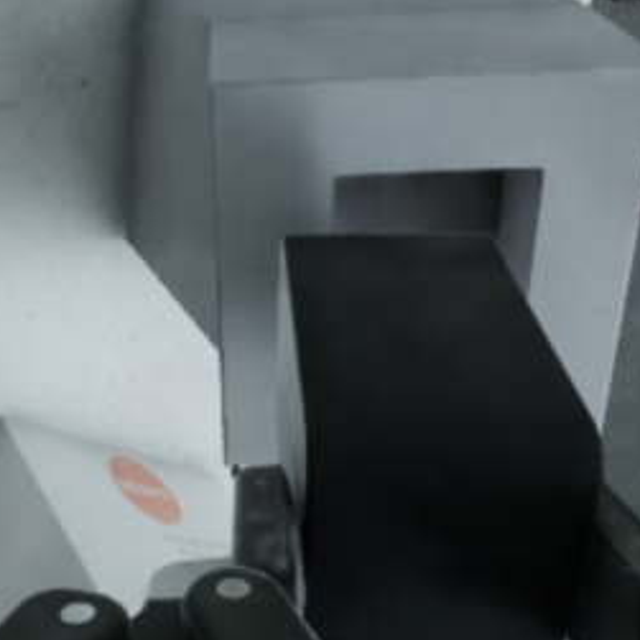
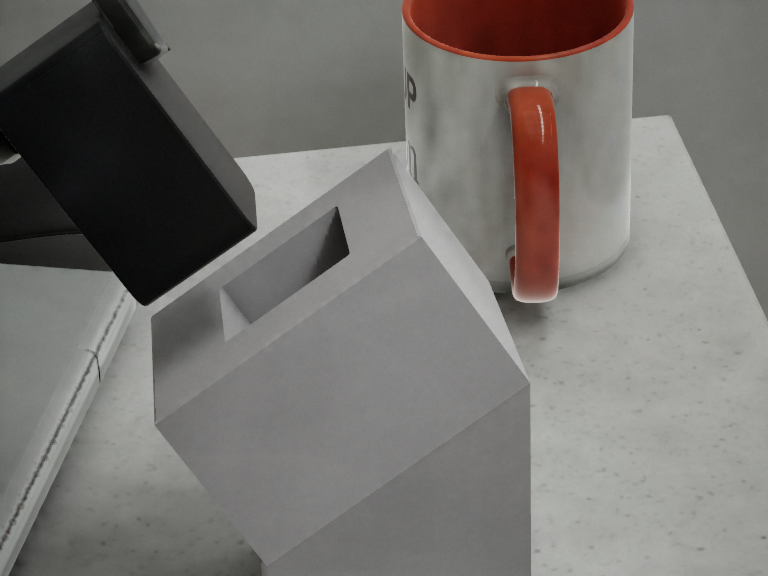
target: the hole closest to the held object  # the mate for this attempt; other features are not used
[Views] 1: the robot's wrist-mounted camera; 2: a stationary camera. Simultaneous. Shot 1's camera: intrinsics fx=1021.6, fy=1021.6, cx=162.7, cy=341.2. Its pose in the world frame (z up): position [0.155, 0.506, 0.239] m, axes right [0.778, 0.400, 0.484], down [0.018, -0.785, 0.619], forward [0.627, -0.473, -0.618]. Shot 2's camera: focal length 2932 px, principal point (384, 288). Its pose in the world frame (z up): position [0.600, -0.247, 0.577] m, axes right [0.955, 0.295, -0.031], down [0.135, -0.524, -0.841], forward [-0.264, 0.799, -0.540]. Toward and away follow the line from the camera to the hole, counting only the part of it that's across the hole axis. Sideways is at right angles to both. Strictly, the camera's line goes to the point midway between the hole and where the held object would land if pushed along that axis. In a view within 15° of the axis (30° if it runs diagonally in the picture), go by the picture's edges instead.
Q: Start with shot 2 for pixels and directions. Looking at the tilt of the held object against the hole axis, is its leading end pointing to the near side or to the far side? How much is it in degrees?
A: 0°
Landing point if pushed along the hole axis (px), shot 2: (241, 301)
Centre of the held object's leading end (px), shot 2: (202, 250)
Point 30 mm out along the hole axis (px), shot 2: (222, 192)
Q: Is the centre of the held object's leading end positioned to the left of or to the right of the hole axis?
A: Left
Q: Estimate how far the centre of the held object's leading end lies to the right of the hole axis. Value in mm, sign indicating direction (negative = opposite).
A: -14.7
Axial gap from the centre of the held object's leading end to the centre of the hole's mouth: 19.6 mm
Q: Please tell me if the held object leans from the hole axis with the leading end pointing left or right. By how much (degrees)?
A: 0°
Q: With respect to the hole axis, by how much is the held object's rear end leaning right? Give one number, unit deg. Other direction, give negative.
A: 0
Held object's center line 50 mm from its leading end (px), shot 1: (411, 472)
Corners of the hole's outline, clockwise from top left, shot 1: (333, 174), (545, 166), (518, 376), (328, 381)
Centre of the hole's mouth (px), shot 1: (430, 280)
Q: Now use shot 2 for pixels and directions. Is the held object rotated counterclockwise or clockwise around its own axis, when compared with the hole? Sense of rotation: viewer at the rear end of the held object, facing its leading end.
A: Clockwise
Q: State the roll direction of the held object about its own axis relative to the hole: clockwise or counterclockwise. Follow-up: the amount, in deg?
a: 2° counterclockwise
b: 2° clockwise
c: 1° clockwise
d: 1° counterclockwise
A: b
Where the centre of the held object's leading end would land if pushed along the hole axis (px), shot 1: (363, 284)
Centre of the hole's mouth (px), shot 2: (282, 272)
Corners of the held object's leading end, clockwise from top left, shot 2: (147, 266), (256, 190), (259, 232), (145, 311)
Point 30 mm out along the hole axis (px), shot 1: (456, 347)
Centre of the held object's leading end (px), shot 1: (374, 326)
